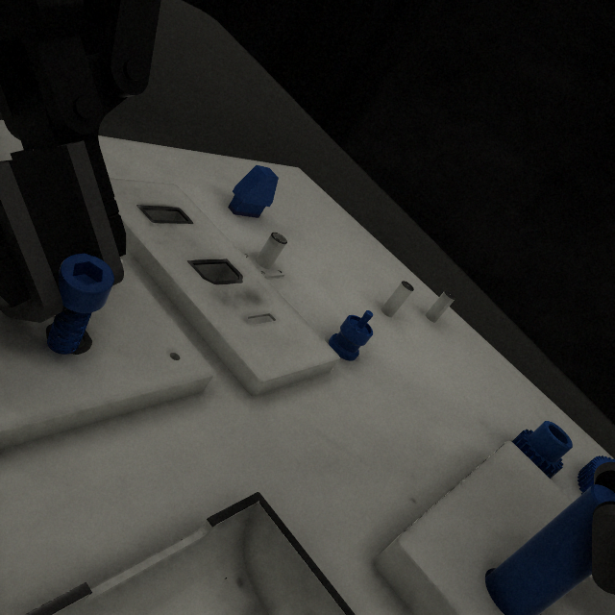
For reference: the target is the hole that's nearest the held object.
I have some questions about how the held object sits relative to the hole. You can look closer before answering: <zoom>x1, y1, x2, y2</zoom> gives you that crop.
<zoom>0, 200, 180, 380</zoom>
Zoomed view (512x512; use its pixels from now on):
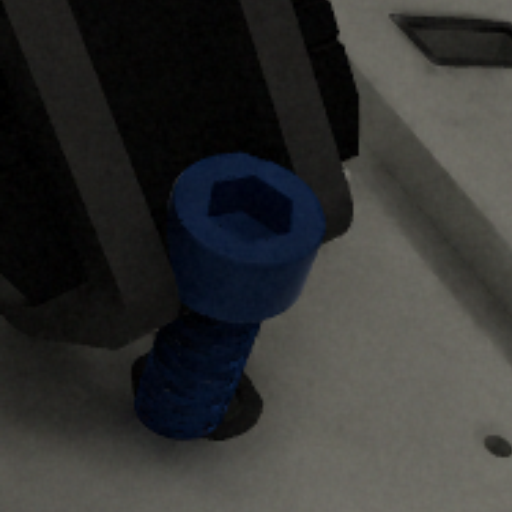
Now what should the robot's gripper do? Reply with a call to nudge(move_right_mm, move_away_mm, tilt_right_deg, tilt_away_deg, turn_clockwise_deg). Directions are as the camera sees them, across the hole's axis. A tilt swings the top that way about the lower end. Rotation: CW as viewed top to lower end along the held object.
nudge(0.9, 4.6, 3, 12, 0)
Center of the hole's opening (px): x=197, y=391
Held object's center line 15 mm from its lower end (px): x=217, y=306
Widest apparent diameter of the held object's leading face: 91 px
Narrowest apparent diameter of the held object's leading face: 67 px
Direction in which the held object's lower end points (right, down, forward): [-0.47, 0.63, 0.62]
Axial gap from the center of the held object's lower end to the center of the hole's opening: 1 mm
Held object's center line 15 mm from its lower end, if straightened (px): x=235, y=289
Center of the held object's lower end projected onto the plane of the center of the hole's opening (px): x=175, y=415
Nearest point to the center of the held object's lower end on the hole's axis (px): x=201, y=382
